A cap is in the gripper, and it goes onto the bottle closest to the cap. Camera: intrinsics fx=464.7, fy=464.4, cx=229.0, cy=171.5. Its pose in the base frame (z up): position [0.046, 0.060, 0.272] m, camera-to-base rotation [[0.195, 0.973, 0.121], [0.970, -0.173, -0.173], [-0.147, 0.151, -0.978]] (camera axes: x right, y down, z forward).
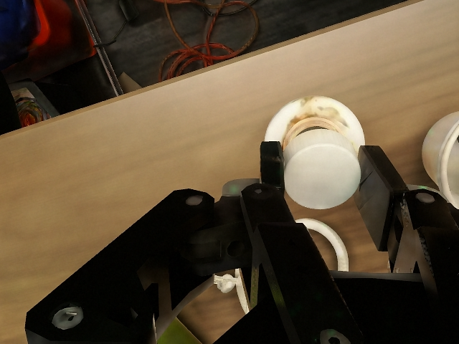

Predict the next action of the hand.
Swing the cap's rear end 5 deg to the left and 22 deg toward the top of the picture, pivoting on its leading end. Move the cap 0.5 mm to the left and 3.0 mm toward the top of the picture. Then push it straight on.
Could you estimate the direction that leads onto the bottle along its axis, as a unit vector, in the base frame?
[0.00, 0.00, -1.00]
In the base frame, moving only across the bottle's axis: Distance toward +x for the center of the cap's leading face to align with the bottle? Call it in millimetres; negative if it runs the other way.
-3.0
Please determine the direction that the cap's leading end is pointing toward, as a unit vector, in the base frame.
[-0.38, -0.01, -0.92]
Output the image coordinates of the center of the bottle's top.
(316, 151)
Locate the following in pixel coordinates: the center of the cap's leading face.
(318, 162)
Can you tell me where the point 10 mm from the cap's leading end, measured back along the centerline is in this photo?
(321, 176)
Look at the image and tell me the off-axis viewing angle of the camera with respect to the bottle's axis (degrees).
7
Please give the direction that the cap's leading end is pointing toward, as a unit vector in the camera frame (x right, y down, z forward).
[0.05, -0.51, 0.86]
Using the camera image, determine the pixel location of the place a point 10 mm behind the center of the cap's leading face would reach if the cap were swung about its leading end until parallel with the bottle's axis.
(319, 166)
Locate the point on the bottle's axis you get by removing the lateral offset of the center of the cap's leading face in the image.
(316, 154)
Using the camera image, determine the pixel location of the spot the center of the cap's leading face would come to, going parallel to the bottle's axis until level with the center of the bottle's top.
(317, 159)
